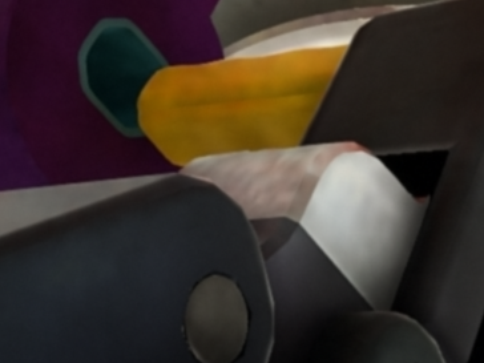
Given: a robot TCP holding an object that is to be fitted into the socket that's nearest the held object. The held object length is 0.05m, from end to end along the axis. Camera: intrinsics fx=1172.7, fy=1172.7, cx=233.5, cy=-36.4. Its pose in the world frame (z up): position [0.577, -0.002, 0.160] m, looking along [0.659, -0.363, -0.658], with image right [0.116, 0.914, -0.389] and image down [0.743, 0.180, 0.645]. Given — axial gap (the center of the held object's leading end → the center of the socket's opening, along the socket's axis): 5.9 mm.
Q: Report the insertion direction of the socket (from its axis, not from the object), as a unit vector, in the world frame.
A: [0.53, -0.85, 0.00]
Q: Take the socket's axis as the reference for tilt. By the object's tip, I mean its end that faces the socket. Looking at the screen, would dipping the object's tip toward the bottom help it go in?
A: Yes
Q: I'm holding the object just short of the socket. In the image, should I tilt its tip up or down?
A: Down
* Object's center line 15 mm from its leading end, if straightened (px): (250, 97)
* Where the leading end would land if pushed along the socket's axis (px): (136, 124)
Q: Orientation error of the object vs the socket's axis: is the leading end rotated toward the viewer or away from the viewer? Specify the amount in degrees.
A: 3° away
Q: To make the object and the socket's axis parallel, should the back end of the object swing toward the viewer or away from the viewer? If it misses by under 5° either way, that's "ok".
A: ok
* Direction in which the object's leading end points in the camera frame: [-0.69, 0.16, 0.71]
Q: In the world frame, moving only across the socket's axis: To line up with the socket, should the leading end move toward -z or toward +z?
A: -z
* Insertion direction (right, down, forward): [-0.71, 0.25, 0.66]
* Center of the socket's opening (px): (127, 77)
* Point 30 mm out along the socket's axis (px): (295, 30)
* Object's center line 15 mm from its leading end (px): (248, 109)
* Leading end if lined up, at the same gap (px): (157, 68)
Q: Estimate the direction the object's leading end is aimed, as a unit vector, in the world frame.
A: [0.50, -0.86, -0.10]
